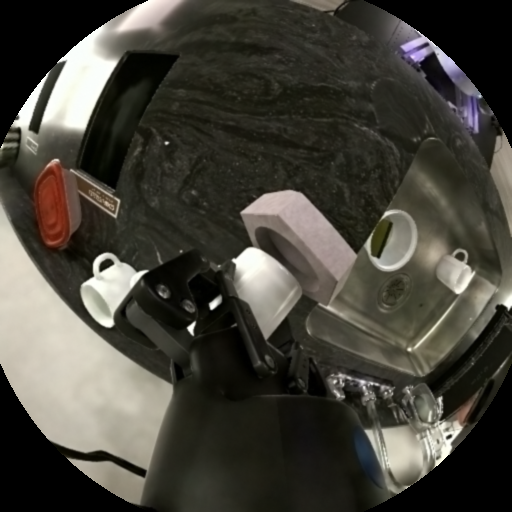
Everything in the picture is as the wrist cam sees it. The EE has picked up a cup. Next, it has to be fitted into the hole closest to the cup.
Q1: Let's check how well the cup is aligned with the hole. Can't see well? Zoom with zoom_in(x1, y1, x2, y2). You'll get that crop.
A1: zoom_in(220, 200, 350, 330)
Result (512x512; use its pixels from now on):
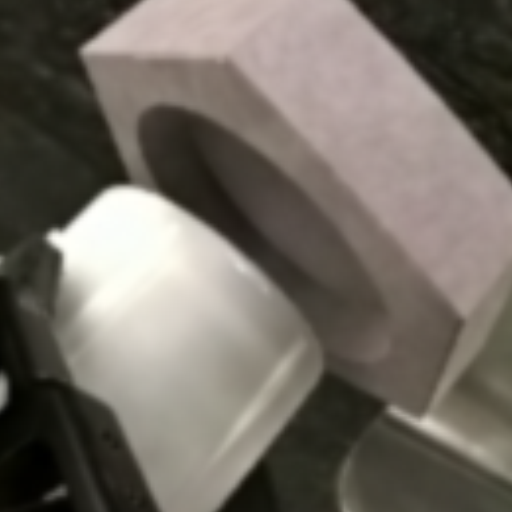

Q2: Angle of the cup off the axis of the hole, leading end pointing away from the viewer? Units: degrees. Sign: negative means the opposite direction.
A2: 1

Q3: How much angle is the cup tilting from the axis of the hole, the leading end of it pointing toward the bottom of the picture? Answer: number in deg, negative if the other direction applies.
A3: -5
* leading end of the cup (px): [213, 282]
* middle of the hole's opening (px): [256, 240]
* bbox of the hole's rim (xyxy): [136, 105, 390, 362]
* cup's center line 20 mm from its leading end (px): [158, 346]
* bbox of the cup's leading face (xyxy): [110, 182, 326, 372]
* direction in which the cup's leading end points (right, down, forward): [0.66, -0.71, 0.26]
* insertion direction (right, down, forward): [0.72, -0.66, 0.23]
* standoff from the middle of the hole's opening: 5.6 mm
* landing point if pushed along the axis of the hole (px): [230, 266]
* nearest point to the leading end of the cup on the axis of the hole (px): [236, 259]
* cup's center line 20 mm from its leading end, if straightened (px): [152, 341]
